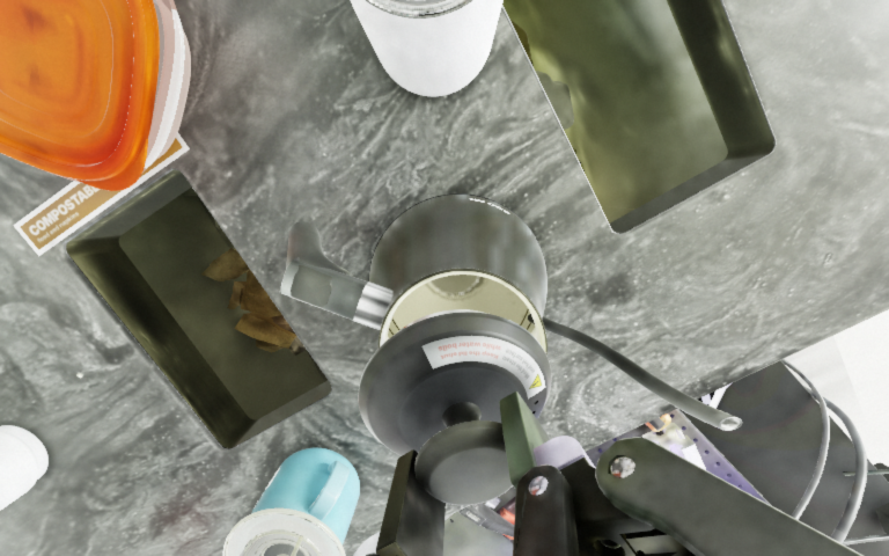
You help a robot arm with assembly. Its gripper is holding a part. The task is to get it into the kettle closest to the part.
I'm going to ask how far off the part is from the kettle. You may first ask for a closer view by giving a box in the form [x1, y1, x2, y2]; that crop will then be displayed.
[290, 150, 670, 530]
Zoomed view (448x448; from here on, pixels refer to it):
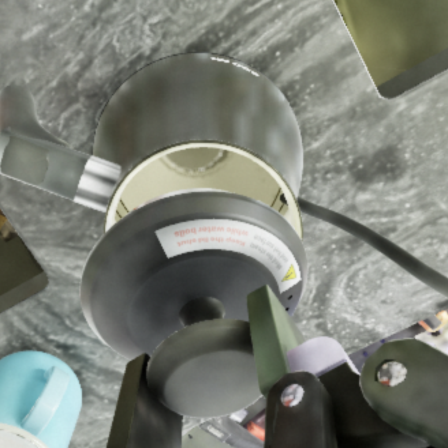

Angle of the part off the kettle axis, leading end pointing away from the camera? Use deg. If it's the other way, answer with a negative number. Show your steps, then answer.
If it were straight, the part would be seen about 27° from end-on
It's seen about 44° from end-on
Its tail end leans 44 - 27 = 17° further from the camera, so its leading end points nearer to the camera
=> -17

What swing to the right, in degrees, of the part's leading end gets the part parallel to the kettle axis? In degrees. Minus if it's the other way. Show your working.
Leading end at [191, 264]
30 mm back along its center line: [205, 332]
If it were straight, that would be at [192, 311]
The difference has a component of 13.0 px to the right
At about 3.25 px/mm, that's 13.0 / 3.25 = 4.0 mm
Its tail end leans asin(4.0 / 30) = 8° that way, so its leading end points to the left
=> 8

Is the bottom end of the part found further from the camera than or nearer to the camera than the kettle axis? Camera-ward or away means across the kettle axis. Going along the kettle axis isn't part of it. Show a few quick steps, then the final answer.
Leading end at [191, 264], kettle at [202, 238]
Gap along the axis ≈ 14.1 mm
Pushed straight in, it lands at [191, 248]
Its miss has a component of 9.6 px further from the camera
Scale that way ≈ 2.28 px/mm
Offset = 9.6 / 2.28 = 4.2 mm
=> Further
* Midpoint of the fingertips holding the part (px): [213, 349]
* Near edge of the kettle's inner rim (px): [199, 146]
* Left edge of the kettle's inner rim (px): [109, 241]
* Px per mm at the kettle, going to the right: 2.5
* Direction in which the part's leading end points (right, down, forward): [-0.13, -0.46, 0.88]
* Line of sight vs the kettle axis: 24 degrees
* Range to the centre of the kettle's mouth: 17.4 cm
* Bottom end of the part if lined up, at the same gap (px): [204, 254]
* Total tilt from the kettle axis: 18 degrees
